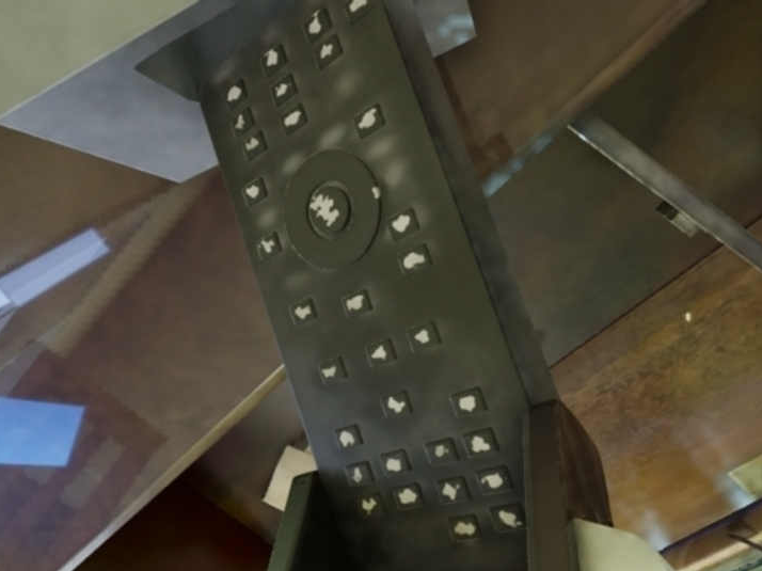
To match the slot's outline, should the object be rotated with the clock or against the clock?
with
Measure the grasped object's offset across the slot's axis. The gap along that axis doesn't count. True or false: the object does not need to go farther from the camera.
True
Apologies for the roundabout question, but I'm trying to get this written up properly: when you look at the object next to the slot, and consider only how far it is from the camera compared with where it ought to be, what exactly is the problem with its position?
It's too far from the camera
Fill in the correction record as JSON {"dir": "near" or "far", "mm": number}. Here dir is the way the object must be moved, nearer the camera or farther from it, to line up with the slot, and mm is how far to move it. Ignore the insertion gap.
{"dir": "near", "mm": 2}
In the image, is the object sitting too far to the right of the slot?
Yes
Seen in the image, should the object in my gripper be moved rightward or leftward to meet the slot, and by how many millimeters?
Leftward, 8 mm
